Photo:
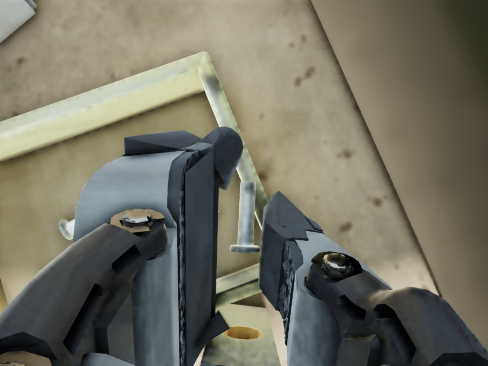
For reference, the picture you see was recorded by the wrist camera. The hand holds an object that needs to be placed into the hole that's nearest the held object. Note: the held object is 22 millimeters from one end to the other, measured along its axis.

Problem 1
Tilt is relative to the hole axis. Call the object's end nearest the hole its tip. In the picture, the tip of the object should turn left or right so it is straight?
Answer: left
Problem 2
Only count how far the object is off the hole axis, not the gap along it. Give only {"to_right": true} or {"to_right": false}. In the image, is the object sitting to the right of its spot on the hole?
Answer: {"to_right": false}
